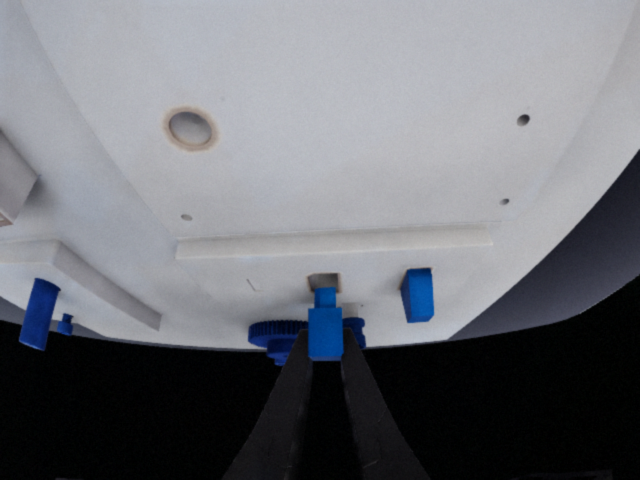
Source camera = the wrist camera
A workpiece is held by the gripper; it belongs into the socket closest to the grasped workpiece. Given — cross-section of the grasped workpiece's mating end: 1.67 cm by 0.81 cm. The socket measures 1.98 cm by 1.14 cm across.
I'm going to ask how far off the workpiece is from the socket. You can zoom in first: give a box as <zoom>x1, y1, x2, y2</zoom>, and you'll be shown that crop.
<zoom>260, 240, 380, 360</zoom>
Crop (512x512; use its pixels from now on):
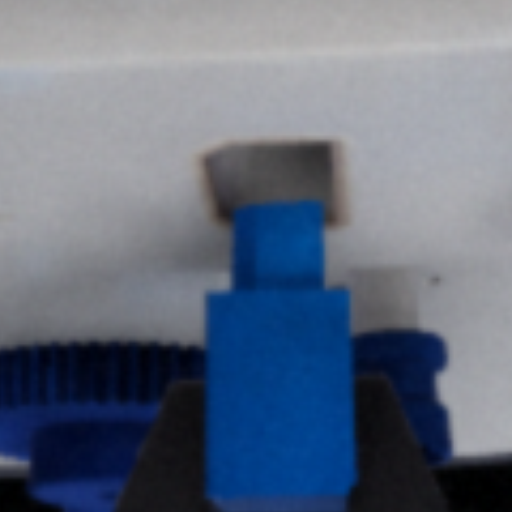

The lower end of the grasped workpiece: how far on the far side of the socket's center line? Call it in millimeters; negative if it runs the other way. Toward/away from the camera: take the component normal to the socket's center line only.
0.4

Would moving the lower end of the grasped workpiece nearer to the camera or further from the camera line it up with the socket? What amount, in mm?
nearer, 0.4 mm

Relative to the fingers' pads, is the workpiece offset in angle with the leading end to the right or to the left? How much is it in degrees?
0 degrees

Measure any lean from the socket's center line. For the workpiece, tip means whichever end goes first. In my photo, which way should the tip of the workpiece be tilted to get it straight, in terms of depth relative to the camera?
Away from the camera

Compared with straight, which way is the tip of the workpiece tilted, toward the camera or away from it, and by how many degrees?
Toward the camera, 4°

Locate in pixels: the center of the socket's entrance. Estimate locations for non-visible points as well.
(272, 188)

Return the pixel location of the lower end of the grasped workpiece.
(276, 229)

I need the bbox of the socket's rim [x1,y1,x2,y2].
[205, 143, 334, 226]

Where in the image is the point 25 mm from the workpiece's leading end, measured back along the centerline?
(281, 497)

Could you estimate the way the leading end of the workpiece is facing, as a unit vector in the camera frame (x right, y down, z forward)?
[-0.01, -0.89, 0.45]

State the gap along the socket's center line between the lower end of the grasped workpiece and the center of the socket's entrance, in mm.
4.0 mm

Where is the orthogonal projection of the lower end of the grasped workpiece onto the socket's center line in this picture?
(273, 228)

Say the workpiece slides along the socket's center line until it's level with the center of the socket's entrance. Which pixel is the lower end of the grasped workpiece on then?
(276, 190)
